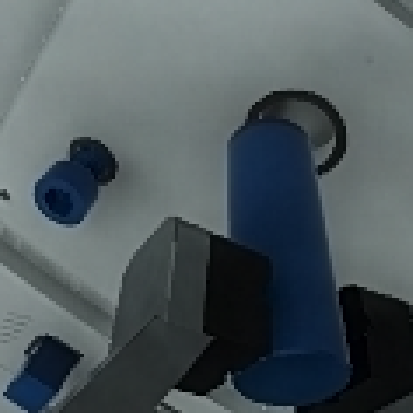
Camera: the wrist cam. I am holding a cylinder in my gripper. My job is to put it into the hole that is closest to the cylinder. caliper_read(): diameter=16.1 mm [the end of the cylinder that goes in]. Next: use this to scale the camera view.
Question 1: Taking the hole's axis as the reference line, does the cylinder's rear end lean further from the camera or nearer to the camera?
further

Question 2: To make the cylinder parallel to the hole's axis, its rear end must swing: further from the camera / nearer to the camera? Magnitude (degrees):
nearer, 6°

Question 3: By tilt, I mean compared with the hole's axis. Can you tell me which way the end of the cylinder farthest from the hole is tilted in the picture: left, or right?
Right

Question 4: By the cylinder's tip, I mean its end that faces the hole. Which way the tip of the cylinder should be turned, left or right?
It should be turned to the right.

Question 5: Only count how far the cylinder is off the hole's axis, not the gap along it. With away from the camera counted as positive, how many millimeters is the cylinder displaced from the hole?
-4 mm
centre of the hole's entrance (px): (295, 135)
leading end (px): (269, 148)
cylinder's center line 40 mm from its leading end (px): (284, 325)
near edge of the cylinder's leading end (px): (281, 116)
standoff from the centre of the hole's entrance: 14 mm
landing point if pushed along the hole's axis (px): (282, 114)
